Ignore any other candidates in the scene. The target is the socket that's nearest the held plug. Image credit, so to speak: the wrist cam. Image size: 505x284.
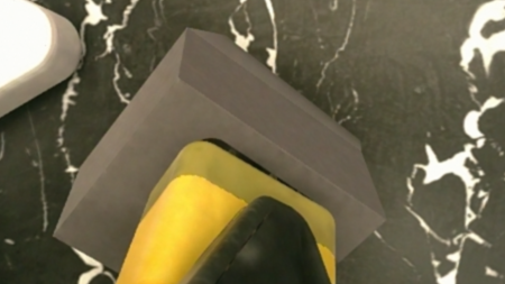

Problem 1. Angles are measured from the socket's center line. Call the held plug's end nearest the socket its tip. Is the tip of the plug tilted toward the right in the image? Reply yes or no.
yes
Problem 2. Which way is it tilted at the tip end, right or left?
right
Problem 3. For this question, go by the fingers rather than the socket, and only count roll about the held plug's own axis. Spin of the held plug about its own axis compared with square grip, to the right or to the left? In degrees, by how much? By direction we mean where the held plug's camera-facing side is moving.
Left, 8°
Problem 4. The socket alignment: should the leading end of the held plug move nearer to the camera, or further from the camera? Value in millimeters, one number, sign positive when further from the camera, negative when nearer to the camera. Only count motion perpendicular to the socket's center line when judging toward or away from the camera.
15
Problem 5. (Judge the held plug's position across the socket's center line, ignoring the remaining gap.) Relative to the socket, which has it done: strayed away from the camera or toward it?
toward
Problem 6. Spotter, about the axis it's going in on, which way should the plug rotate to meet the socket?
Clockwise
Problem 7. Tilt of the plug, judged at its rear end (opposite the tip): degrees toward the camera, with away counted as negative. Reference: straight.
-5°
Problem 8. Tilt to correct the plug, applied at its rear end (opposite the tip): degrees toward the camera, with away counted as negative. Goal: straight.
5°
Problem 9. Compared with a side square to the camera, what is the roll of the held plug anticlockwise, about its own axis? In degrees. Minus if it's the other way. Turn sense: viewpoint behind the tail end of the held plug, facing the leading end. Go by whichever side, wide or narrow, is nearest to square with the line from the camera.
-24
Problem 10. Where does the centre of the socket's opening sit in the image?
(237, 203)
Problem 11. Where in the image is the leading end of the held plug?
(249, 166)
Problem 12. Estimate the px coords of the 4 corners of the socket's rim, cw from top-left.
(207, 130), (326, 209), (264, 267), (149, 197)
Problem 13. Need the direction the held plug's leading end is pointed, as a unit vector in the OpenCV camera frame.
[0.18, -0.55, 0.81]
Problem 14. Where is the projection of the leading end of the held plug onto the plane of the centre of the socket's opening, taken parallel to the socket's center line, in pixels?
(248, 157)
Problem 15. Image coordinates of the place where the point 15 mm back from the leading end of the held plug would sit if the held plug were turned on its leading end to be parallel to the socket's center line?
(251, 199)
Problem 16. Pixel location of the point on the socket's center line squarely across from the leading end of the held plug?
(238, 212)
